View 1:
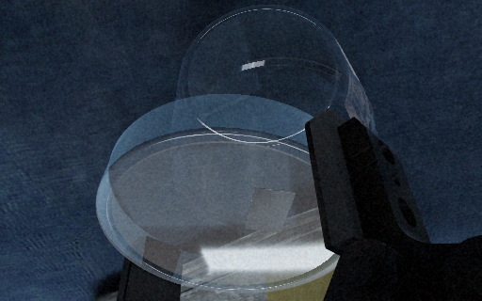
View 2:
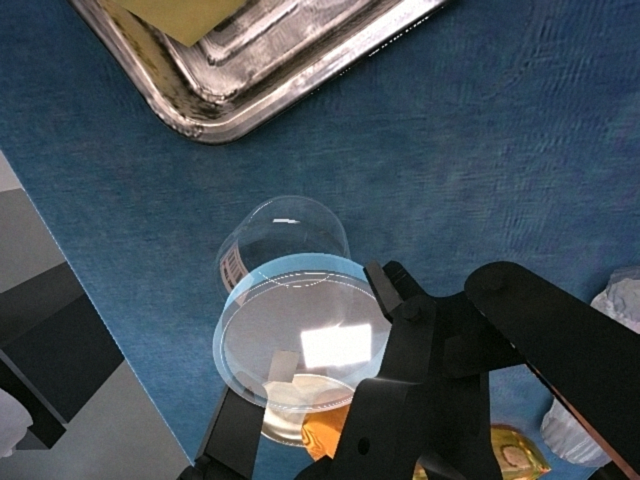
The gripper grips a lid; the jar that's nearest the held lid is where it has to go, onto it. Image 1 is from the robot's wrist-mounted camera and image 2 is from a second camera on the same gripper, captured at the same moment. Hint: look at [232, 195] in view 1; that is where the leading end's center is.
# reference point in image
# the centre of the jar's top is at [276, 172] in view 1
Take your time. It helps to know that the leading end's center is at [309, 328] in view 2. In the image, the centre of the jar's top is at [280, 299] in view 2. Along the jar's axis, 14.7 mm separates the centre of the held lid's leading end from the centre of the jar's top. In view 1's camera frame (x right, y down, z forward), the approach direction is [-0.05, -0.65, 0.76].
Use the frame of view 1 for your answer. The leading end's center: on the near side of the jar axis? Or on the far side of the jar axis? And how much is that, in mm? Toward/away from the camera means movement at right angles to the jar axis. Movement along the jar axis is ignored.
Near side, 6 mm
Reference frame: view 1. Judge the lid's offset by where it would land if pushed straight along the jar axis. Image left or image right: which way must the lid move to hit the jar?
Image right
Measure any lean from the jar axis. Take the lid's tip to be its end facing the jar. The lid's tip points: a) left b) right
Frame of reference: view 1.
b
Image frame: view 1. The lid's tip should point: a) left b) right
a
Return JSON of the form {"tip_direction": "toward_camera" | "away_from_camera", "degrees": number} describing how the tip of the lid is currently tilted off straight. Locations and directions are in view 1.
{"tip_direction": "toward_camera", "degrees": 1.8}
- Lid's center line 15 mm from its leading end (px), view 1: [229, 232]
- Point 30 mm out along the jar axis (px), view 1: [288, 238]
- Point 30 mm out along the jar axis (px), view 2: [267, 345]
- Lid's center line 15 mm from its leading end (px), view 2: [311, 354]
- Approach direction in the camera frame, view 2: [0.02, -0.42, 0.91]
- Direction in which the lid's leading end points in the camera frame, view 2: [-0.08, -0.39, 0.92]
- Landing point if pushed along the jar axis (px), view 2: [311, 308]
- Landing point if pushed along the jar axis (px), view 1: [231, 165]
